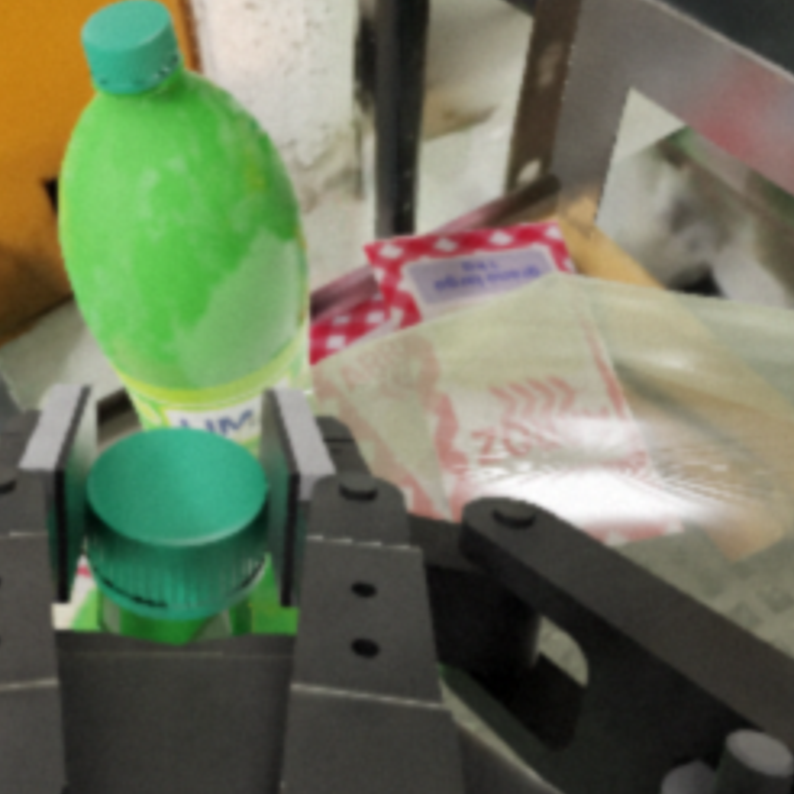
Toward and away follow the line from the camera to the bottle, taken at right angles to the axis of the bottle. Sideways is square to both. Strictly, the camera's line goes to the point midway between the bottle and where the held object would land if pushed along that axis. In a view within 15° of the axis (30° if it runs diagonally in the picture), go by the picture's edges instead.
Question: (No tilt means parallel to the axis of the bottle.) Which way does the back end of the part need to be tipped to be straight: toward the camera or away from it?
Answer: The back end needs to be tipped toward the camera.

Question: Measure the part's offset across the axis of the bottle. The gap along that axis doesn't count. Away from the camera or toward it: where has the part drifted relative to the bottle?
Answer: Toward it

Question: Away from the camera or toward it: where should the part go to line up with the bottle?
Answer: Away from it

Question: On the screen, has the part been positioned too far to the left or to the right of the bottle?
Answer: It has been positioned too far to the right.

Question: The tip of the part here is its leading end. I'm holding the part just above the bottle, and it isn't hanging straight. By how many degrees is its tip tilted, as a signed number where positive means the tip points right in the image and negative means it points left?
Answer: -18°
